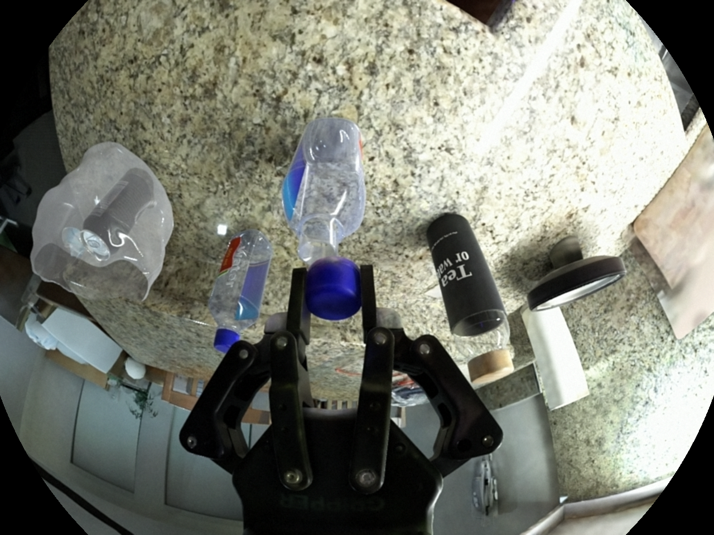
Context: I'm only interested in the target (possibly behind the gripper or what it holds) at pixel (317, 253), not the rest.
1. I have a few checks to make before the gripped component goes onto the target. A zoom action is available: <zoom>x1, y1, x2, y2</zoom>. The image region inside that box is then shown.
<zoom>270, 180, 400, 310</zoom>
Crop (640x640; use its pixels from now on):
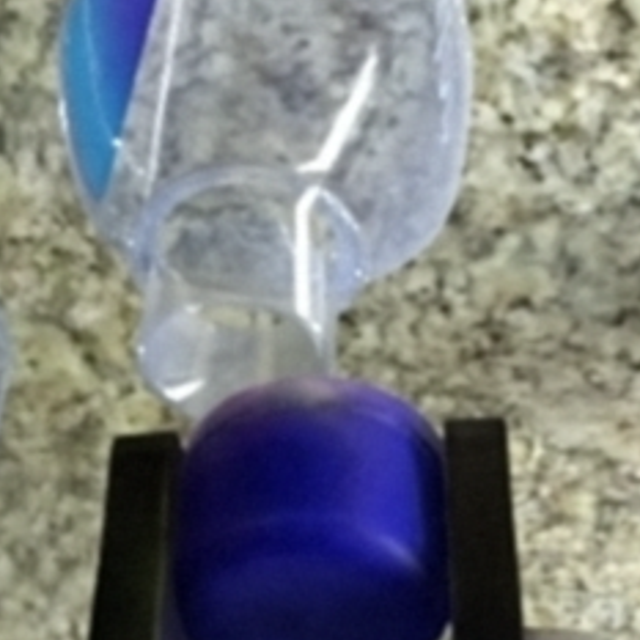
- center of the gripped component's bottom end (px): (316, 474)
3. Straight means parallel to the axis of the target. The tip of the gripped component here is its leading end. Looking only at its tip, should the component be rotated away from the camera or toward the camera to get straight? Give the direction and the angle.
Toward the camera, 6°
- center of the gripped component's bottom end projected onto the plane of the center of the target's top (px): (320, 354)
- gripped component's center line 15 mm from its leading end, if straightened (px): (313, 584)
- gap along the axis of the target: 18.7 mm
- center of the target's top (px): (235, 363)
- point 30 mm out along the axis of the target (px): (217, 563)
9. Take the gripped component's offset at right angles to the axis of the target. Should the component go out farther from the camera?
Yes
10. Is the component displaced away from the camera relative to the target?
No
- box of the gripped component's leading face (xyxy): [182, 375, 450, 559]
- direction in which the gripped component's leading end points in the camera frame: [-0.03, -0.70, 0.71]
